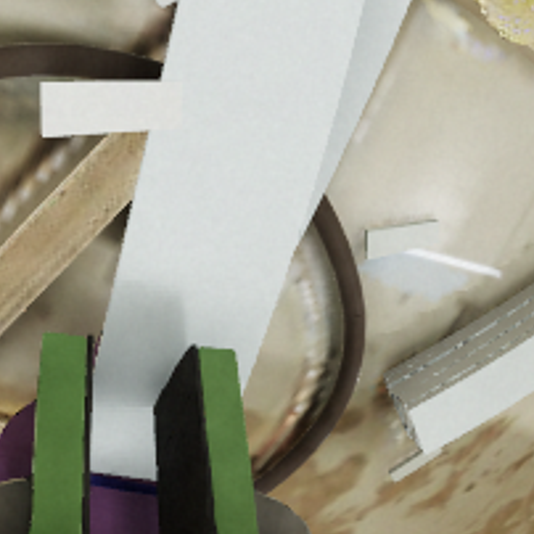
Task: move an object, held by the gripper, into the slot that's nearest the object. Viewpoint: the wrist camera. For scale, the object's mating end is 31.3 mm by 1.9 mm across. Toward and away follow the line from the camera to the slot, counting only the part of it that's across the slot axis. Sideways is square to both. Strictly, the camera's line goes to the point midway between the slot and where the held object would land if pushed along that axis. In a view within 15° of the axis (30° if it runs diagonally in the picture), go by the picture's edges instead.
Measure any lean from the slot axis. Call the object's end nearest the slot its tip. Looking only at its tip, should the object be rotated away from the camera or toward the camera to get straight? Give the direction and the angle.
Away from the camera, 6°

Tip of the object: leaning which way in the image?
Right

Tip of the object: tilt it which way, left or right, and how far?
12° to the left

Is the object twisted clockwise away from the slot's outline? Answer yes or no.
Yes

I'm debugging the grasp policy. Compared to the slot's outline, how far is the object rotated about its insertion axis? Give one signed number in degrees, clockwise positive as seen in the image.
3°

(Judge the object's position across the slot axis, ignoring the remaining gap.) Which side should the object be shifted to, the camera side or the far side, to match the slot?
The camera side, 1.7 mm.
